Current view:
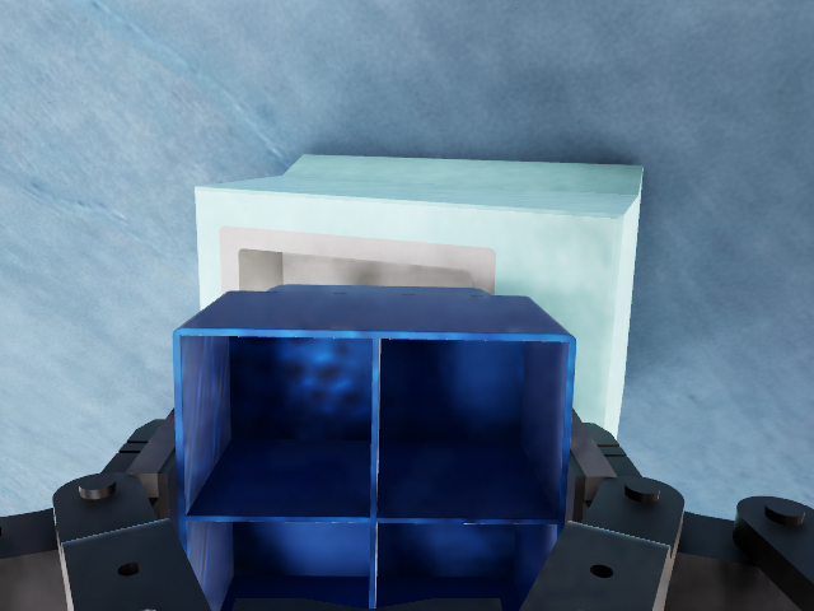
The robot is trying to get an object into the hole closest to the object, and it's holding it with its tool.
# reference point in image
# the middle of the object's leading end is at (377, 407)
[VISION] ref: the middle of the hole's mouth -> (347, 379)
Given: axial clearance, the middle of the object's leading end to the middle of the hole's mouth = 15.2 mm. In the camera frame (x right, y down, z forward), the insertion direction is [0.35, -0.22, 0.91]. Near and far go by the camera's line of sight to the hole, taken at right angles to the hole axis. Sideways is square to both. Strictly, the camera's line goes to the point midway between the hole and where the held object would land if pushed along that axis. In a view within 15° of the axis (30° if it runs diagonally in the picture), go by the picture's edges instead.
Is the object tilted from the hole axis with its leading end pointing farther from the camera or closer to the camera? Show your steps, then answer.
Leading end at (377, 407)
50 mm back along its center line: (374, 495)
If it were straight, that would be at (271, 504)
The difference has a component of 71.8 px closer to the camera
At about 4.51 px/mm, that's 71.8 / 4.51 = 15.9 mm
Its rear end leans asin(15.9 / 50) = 19° that way, so its leading end points farther from the camera
Answer: Farther

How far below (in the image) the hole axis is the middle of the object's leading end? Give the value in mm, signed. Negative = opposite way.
10.4

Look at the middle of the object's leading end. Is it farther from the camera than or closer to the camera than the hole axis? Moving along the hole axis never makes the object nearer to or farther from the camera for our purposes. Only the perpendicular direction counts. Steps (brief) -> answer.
Leading end at (377, 407), hole at (347, 379)
Gap along the axis ≈ 15.2 mm
Pushed straight in, it lands at (400, 387)
Its miss has a component of 35.5 px closer to the camera
Scale that way ≈ 3.29 px/mm
Offset = 35.5 / 3.29 = 10.8 mm
Answer: Closer
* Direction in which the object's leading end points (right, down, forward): [-0.03, -0.18, 0.98]
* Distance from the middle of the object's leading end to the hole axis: 15.0 mm
